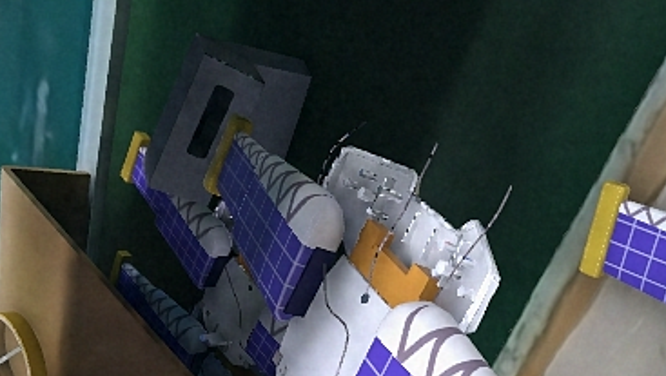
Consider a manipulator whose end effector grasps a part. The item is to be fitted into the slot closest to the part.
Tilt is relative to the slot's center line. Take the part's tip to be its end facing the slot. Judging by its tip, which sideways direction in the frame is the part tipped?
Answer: Left
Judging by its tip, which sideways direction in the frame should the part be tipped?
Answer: Right
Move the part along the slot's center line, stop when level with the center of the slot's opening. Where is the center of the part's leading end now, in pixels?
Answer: (213, 123)
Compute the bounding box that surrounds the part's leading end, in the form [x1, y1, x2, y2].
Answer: [200, 110, 249, 189]
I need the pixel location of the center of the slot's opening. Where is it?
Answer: (210, 122)
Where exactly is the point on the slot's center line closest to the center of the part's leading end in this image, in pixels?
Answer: (221, 150)
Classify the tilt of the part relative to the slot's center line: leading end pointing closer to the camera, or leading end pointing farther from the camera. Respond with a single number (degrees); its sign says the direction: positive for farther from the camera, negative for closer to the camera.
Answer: 3
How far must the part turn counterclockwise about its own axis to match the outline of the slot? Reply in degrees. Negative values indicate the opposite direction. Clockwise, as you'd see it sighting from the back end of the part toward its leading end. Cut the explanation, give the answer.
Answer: 1
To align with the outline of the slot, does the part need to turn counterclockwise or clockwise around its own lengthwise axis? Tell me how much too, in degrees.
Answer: counterclockwise, 1°
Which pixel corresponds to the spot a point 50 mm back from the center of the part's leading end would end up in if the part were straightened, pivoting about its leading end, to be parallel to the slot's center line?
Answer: (244, 199)
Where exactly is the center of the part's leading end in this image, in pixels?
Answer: (224, 151)
